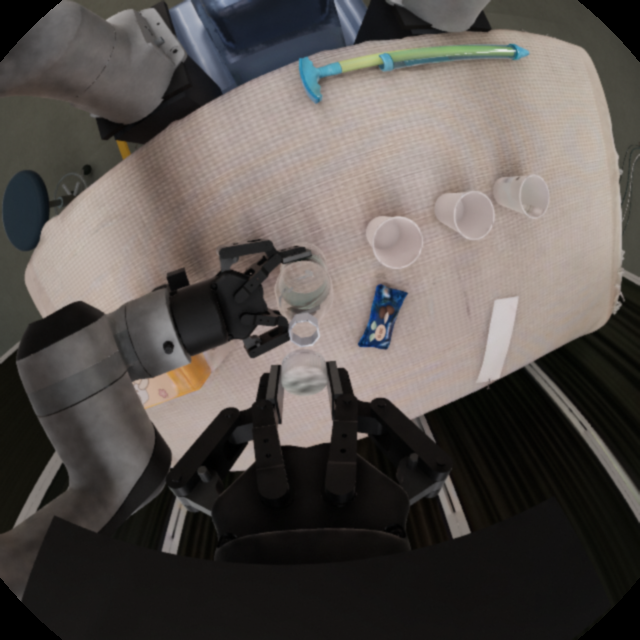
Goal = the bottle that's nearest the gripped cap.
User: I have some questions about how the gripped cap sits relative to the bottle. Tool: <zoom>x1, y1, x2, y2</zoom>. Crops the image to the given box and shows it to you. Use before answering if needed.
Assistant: <zoom>250, 310, 360, 420</zoom>
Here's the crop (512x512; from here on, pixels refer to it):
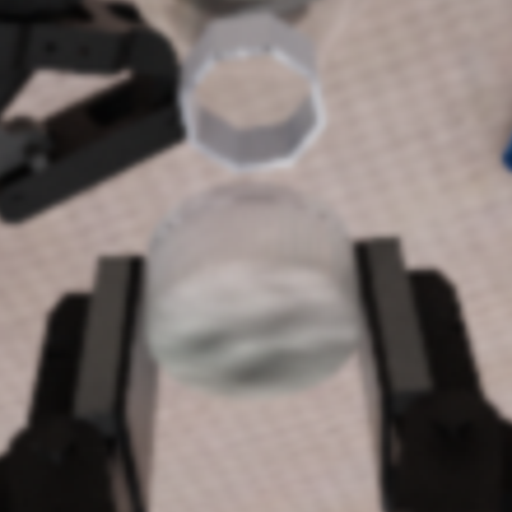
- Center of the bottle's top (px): (252, 111)
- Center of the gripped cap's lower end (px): (250, 254)
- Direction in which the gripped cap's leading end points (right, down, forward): [-0.07, -0.63, 0.77]

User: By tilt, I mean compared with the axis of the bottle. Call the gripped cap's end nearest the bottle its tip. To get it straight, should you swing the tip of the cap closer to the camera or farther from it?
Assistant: farther

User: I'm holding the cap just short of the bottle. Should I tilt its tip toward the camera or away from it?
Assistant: Away from the camera.
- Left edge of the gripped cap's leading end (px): (147, 256)
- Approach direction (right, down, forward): [-0.05, -0.45, 0.89]
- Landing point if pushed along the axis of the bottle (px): (250, 131)

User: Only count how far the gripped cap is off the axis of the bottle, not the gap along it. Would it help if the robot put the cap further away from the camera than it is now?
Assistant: No

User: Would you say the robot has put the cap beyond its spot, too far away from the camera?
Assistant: Yes
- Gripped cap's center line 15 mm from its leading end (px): (253, 331)
